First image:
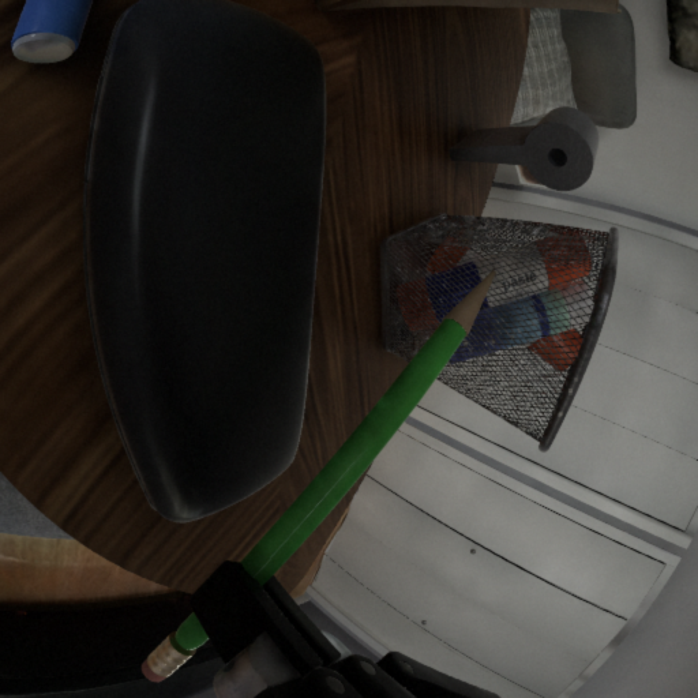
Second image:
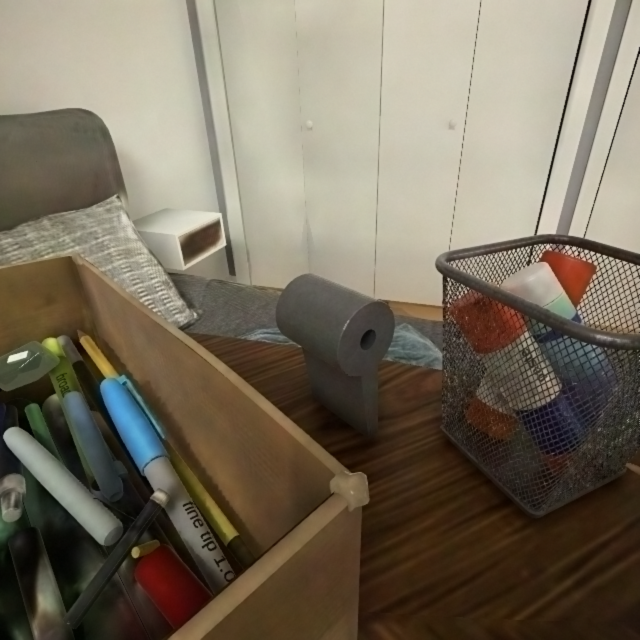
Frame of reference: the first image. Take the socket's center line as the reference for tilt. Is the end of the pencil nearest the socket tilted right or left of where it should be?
right

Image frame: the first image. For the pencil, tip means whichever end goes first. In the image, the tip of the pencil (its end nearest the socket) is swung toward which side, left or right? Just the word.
right

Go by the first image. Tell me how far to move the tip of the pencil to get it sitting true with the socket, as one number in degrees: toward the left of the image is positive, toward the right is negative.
3°

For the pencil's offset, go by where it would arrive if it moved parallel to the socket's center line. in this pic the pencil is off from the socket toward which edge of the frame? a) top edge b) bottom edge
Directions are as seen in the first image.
b

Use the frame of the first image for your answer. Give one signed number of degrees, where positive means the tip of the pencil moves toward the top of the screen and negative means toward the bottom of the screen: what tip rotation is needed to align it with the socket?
-12

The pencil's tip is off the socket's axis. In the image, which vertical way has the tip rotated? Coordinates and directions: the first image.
Up

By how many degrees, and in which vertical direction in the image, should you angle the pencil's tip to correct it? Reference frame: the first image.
12° down

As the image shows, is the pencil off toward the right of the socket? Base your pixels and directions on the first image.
Yes

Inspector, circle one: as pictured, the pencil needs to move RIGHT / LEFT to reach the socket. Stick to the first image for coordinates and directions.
Left
